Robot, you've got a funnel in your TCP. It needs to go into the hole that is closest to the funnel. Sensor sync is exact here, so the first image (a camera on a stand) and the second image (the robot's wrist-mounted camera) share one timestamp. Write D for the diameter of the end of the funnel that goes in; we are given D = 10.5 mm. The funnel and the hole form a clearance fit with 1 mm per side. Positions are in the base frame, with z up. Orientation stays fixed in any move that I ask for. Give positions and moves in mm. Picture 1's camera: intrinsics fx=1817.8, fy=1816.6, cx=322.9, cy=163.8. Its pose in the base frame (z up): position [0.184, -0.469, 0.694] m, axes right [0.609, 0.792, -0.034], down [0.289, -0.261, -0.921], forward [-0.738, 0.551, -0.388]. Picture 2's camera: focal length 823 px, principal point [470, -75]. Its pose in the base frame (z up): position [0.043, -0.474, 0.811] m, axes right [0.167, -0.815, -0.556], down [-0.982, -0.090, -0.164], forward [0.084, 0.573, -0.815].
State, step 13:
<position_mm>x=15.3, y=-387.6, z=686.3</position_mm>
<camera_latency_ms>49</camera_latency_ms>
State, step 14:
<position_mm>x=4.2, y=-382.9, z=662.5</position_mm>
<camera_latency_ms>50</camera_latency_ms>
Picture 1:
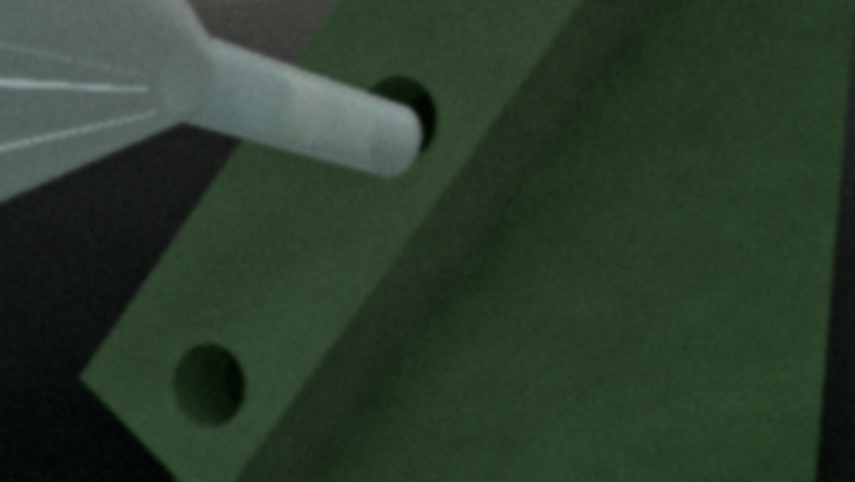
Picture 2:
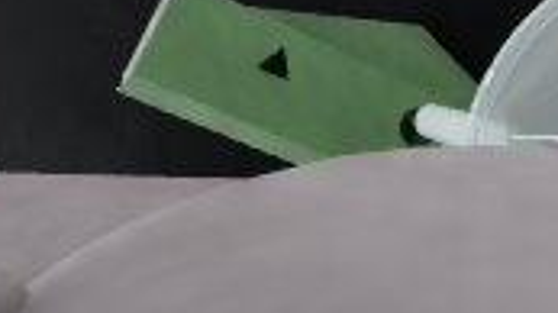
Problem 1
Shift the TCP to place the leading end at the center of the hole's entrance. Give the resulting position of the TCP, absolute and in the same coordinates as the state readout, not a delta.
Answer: x=1.2, y=-379.6, z=663.9

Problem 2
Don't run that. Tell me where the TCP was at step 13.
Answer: x=15.3, y=-387.6, z=686.3

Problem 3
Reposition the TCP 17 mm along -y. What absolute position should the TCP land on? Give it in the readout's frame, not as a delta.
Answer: x=4.2, y=-399.9, z=662.5
